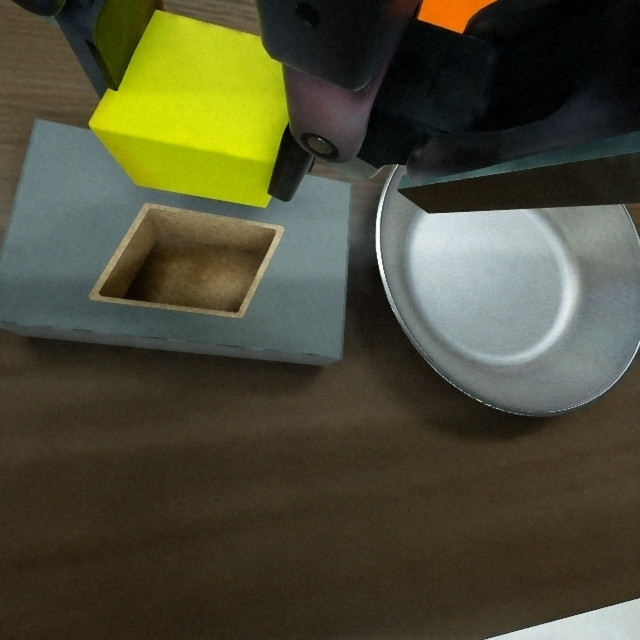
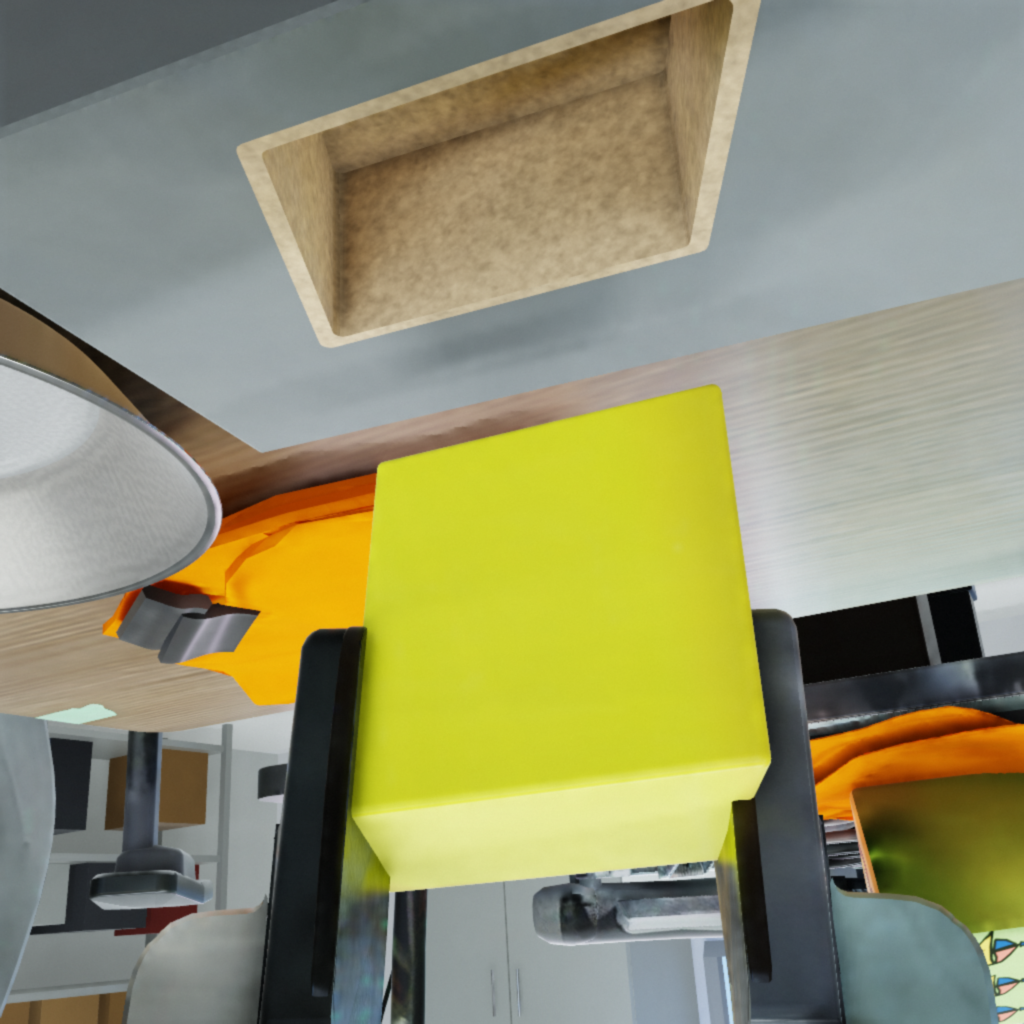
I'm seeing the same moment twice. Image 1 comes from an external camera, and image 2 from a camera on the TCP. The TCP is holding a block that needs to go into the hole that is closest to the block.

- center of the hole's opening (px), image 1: (193, 260)
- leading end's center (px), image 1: (223, 157)
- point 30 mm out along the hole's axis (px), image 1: (188, 222)
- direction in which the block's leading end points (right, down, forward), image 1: [-0.20, -0.03, 0.98]
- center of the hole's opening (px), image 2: (492, 203)
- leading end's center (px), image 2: (541, 496)
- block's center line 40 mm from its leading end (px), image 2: (546, 837)
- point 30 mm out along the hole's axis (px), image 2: (511, 479)
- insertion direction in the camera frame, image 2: [-0.06, -0.93, 0.35]
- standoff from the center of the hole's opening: 21.0 mm
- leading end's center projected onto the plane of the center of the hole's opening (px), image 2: (529, 339)
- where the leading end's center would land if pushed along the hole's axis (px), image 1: (222, 191)

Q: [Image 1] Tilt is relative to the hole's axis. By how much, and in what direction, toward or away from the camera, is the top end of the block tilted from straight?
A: 13° toward the camera

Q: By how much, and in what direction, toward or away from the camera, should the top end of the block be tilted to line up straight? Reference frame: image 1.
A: 13° away from the camera

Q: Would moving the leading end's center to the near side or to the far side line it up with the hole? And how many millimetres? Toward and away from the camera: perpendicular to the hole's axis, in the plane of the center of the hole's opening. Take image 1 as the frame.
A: near side, 25.9 mm

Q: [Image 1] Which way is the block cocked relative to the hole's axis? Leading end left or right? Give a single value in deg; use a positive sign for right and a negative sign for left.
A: 3

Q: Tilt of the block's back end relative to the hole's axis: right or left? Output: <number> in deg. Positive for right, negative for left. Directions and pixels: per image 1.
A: -3

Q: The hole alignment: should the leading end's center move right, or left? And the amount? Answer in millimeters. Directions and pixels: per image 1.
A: left, 10.3 mm

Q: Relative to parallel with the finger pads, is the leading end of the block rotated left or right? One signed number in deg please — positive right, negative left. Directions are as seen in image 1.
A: 0

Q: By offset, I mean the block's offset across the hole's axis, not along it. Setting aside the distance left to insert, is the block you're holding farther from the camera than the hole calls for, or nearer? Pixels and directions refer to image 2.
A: Farther

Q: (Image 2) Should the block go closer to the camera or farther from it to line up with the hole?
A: Closer
